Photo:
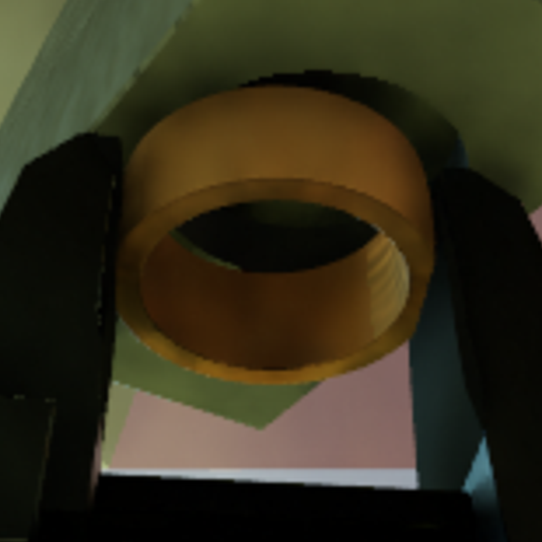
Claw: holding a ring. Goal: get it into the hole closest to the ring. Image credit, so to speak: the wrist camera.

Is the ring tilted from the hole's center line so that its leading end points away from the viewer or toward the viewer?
Away
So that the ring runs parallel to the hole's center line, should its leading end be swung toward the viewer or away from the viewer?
Toward
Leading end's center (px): (274, 195)
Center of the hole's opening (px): (312, 183)
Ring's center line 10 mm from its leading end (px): (274, 257)
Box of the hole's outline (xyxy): [155, 71, 468, 277]
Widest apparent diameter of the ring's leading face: 304 px
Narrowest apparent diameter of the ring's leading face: 205 px
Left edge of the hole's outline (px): (156, 188)
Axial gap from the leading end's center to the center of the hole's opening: 1.9 mm
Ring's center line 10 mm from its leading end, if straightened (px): (274, 259)
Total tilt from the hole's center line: 2°
